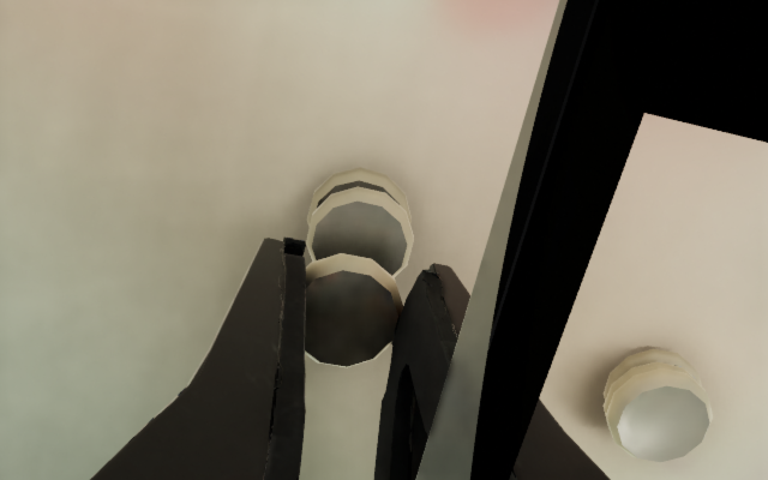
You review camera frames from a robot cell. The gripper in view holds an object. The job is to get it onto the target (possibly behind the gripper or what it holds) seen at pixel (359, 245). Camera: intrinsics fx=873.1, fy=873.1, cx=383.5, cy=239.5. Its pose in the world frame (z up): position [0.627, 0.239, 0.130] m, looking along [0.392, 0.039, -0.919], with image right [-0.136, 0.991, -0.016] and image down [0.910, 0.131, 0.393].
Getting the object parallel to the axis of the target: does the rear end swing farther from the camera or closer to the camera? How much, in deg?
Farther, 2°
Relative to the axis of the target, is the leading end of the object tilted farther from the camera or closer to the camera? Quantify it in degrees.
Farther, 2°
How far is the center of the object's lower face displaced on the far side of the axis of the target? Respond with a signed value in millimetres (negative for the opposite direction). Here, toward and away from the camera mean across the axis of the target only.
3.7
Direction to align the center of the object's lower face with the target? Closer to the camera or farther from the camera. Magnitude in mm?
Closer, 3.7 mm
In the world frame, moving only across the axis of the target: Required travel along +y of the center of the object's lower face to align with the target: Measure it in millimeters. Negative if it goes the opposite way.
1.3
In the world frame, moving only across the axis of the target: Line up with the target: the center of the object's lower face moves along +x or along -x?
-x
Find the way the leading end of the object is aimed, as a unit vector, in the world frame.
[0.04, -0.10, -0.99]
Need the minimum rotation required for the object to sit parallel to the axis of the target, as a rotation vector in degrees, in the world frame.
[6, 3, 0]
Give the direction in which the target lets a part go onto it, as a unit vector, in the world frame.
[0.00, 0.00, -1.00]
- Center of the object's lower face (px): (343, 305)
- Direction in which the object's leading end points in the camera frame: [-0.09, -0.36, 0.93]
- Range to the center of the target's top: 13.1 cm
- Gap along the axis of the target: 12.5 mm
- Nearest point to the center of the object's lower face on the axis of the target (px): (355, 282)
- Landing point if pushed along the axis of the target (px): (348, 267)
